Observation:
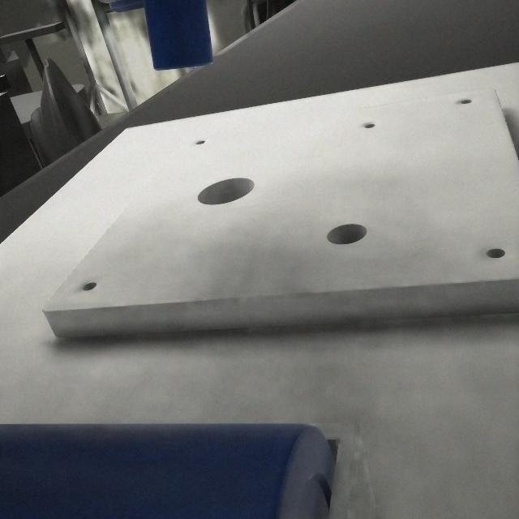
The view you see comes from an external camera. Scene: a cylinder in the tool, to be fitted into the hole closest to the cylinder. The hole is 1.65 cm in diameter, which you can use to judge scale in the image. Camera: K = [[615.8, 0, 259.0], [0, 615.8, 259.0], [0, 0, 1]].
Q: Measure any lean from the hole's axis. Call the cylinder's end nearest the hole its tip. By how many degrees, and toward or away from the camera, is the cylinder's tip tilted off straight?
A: 10 degrees, toward the camera.
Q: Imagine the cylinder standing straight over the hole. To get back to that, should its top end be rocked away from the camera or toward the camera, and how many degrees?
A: Toward the camera, 10 degrees.
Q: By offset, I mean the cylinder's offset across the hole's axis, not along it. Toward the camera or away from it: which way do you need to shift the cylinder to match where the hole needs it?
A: Toward
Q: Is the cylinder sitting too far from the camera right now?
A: Yes
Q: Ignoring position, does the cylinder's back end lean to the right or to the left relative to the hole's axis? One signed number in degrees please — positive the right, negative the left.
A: 9
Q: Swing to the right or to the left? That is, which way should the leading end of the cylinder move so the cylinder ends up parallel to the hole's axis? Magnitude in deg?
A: Right, 9 degrees
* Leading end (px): (184, 67)
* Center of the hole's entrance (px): (226, 190)
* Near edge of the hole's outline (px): (229, 201)
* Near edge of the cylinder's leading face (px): (184, 67)
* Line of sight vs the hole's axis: 68 degrees
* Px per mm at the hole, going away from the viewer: 1.3
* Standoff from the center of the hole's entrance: 3.5 cm
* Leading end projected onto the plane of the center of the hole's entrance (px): (219, 189)
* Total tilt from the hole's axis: 13 degrees
